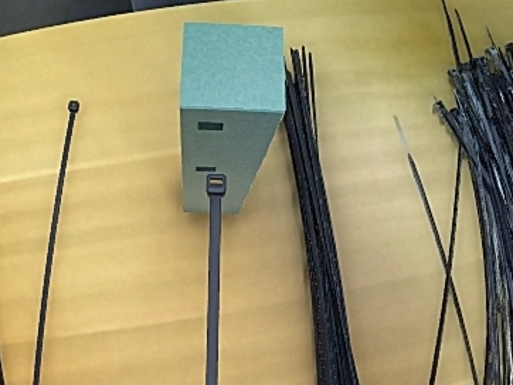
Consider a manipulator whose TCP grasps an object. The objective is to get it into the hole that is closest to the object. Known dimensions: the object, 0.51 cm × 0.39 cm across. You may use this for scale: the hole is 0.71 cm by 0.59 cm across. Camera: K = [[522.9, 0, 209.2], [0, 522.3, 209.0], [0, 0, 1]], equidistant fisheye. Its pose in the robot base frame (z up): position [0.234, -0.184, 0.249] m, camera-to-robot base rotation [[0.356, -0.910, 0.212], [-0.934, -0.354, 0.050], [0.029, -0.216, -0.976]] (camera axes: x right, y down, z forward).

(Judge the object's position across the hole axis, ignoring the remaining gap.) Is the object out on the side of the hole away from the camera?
No

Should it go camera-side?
No.

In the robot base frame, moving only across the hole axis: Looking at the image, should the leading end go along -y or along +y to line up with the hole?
+y

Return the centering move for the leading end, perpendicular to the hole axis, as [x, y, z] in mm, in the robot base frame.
[-0.6, 1.7, -3.7]

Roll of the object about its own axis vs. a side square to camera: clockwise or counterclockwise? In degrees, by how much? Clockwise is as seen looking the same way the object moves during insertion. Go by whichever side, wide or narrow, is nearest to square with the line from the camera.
Can't tell exactly from this view: somewhere between 30° clockwise and 4° counterclockwise. I'd look again from closer, or from another side.

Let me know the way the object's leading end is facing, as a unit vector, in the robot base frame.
[0.94, 0.33, -0.10]

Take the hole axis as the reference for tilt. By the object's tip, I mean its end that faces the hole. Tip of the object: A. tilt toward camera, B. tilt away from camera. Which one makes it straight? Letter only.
A

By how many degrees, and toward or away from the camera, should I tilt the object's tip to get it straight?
6 degrees, toward the camera.

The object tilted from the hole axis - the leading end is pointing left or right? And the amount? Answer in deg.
0°

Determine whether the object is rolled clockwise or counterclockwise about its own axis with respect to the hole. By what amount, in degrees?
Can't tell exactly from this view: somewhere between 24° clockwise and 11° counterclockwise. A closer look or another angle would help.

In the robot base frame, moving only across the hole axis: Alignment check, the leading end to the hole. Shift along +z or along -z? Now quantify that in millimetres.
3.7 mm -z

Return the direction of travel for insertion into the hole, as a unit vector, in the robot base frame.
[0.94, 0.33, 0.00]

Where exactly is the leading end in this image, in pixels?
(216, 176)

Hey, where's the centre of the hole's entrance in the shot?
(210, 126)

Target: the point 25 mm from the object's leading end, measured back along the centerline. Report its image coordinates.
(214, 270)

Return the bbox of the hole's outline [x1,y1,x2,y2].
[197, 121, 223, 130]

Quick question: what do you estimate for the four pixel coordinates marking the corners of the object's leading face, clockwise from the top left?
(206, 173), (226, 173), (225, 179), (206, 178)

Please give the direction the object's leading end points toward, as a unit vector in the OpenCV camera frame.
[0.02, -0.95, 0.32]

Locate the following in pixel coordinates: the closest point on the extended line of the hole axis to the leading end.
(208, 179)

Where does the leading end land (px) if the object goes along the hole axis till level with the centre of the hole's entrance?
(217, 121)
